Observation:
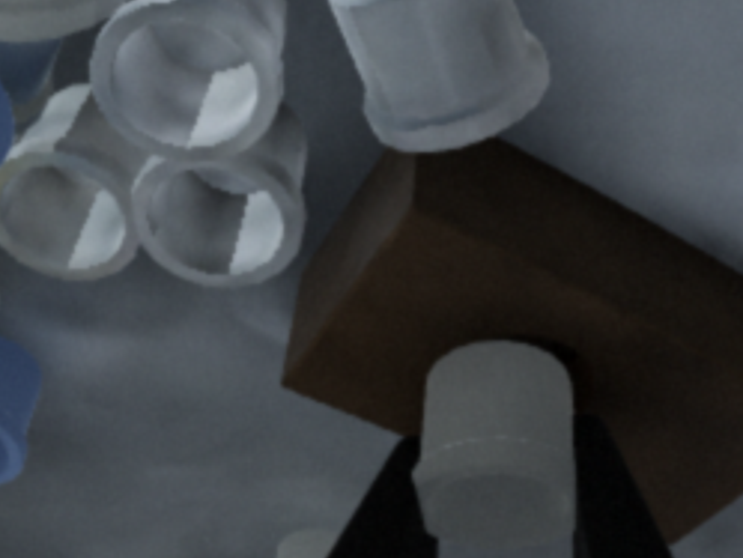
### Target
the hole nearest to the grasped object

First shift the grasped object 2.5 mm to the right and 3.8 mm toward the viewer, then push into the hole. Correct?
No. That move goes the wrong way. Tilt the grasped object's tail end 7.3 deg toward the viewer, pivoting on its leading end. Move the grasped object 2.5 mm to the right and 3.8 mm away from the viewer. Then push it straight in.
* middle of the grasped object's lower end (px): (498, 382)
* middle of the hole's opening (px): (519, 388)
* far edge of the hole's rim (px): (519, 436)
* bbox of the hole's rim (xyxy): [445, 334, 593, 436]
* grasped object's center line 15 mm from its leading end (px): (498, 495)
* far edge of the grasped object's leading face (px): (499, 421)
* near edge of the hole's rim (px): (520, 334)
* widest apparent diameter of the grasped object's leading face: 143 px
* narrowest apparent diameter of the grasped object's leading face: 83 px
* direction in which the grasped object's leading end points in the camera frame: [0.08, -0.84, 0.54]
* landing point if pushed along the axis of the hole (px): (498, 366)
